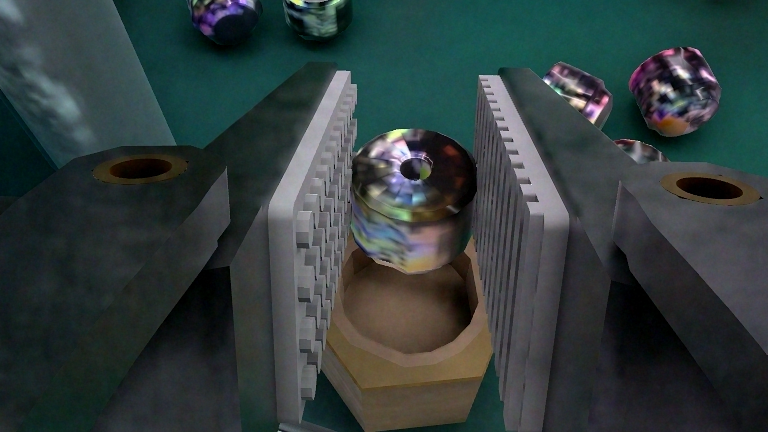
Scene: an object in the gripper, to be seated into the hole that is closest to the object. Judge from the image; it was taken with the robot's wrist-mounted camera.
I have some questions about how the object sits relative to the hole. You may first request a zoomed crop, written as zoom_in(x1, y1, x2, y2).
zoom_in(240, 80, 570, 410)
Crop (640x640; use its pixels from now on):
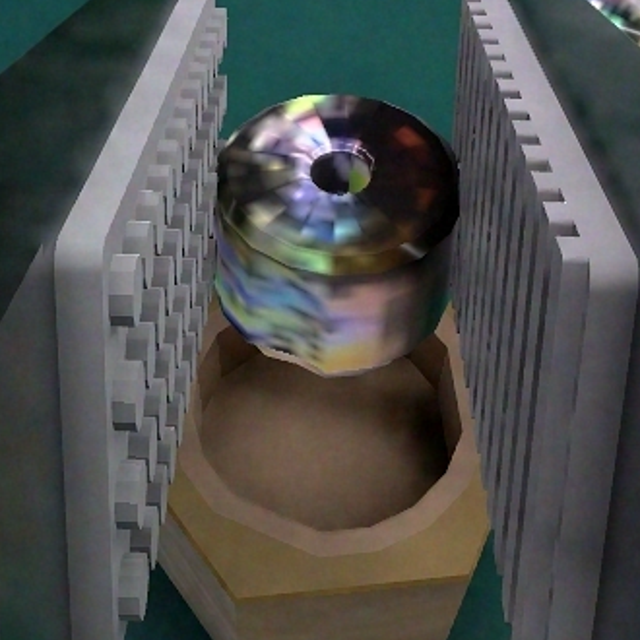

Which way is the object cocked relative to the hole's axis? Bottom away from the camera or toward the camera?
Toward

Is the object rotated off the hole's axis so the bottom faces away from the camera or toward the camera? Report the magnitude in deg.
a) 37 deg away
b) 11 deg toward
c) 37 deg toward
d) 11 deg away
b

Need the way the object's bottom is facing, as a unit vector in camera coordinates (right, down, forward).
[-0.02, 0.65, 0.76]

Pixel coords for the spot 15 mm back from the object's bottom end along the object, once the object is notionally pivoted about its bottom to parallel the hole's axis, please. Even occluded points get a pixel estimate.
[334, 219]

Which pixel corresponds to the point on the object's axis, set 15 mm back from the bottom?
[339, 187]

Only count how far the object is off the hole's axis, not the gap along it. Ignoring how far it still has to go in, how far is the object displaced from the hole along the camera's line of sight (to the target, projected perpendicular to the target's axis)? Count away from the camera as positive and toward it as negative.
+0.7 mm

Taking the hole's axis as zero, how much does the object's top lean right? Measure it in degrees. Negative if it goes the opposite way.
1

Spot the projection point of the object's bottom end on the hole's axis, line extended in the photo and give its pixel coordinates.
[334, 321]

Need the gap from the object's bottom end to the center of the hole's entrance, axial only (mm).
16.3 mm

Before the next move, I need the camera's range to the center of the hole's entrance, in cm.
12.9 cm

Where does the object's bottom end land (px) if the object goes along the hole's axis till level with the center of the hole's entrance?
[323, 394]

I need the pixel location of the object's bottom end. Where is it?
[328, 313]

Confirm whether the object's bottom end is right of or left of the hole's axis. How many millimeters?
Left, 0.5 mm
